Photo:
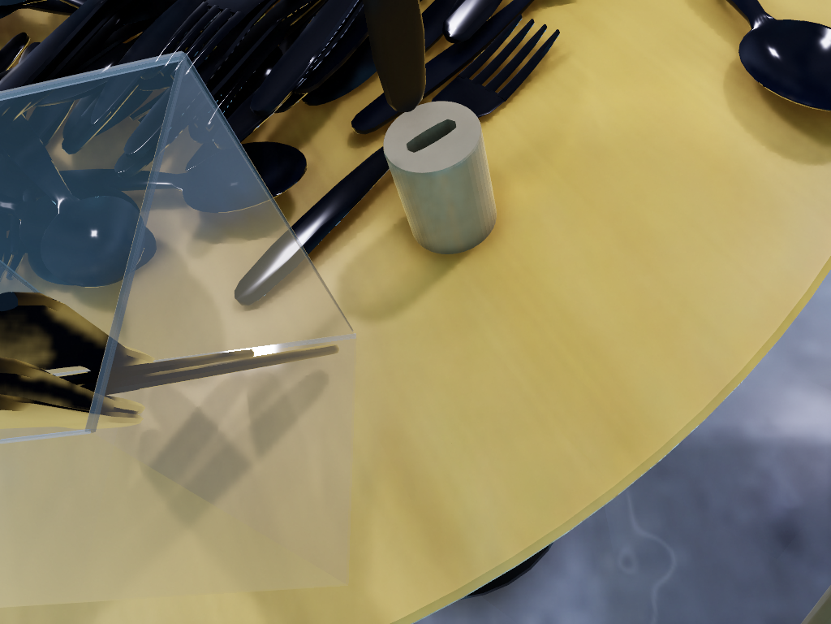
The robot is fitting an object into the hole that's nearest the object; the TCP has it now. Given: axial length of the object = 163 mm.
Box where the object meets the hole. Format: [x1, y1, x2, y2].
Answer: [280, 0, 560, 280]
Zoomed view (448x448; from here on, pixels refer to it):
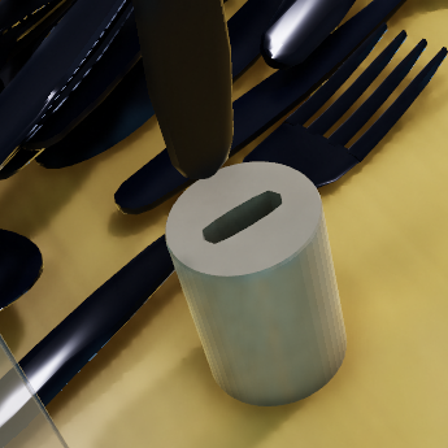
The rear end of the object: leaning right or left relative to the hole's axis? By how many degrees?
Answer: Right, 3.4°
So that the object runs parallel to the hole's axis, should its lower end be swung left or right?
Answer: Right
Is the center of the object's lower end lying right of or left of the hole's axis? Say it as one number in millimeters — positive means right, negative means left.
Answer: -3
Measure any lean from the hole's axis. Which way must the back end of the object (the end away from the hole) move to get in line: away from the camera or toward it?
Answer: Away from the camera
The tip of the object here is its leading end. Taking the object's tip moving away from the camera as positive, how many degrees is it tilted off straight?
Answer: 6.1°
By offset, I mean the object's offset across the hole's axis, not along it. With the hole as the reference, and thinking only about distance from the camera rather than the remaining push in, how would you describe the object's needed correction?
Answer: Further from the camera
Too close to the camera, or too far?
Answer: Too close.
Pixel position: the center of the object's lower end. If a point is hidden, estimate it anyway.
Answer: [207, 171]
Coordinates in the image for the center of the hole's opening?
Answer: [242, 216]
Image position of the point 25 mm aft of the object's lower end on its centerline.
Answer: [182, 44]
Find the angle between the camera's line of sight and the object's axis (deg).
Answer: 44.2°
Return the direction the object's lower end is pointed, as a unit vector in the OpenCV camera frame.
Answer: [0.14, 0.45, 0.88]
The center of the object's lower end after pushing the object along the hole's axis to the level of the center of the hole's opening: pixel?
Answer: [224, 228]
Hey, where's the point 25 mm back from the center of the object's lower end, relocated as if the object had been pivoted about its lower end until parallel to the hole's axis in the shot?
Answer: [168, 35]
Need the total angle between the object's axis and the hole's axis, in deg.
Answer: 7.0°
